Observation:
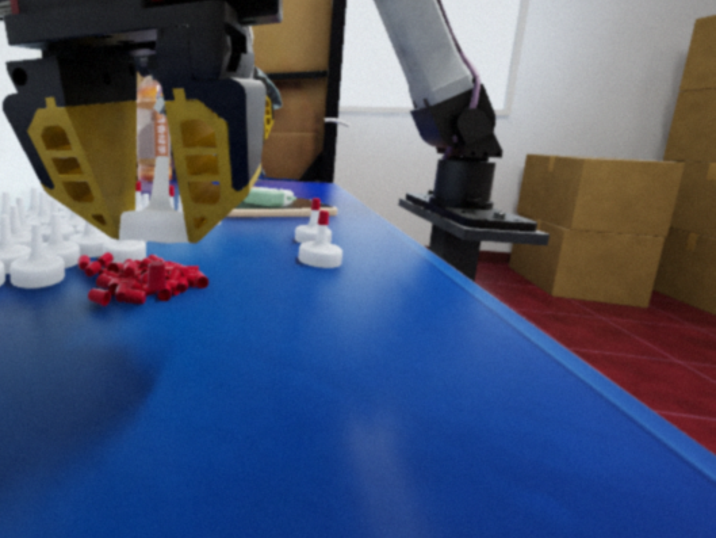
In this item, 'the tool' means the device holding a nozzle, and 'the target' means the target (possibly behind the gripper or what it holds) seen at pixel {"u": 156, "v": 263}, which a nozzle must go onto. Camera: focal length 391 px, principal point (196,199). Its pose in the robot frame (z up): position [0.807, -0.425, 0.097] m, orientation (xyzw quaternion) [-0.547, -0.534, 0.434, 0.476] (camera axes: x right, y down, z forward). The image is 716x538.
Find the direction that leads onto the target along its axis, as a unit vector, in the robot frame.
[0.00, 0.00, -1.00]
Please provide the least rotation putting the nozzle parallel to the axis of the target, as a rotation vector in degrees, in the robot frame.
[2, 15, 0]
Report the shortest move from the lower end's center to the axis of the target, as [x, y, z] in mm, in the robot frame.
[-2.0, -0.3, 0.0]
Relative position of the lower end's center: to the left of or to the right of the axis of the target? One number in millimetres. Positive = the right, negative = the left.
+0.3
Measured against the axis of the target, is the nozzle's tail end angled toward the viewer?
no
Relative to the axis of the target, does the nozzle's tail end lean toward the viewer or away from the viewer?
away
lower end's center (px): (157,240)
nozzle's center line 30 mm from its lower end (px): (161,170)
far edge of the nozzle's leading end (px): (157,240)
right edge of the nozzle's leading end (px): (195,242)
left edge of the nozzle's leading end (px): (119,239)
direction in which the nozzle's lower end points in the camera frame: [-0.05, 0.99, -0.09]
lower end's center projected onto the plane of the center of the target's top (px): (157,265)
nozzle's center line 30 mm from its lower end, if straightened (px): (159,169)
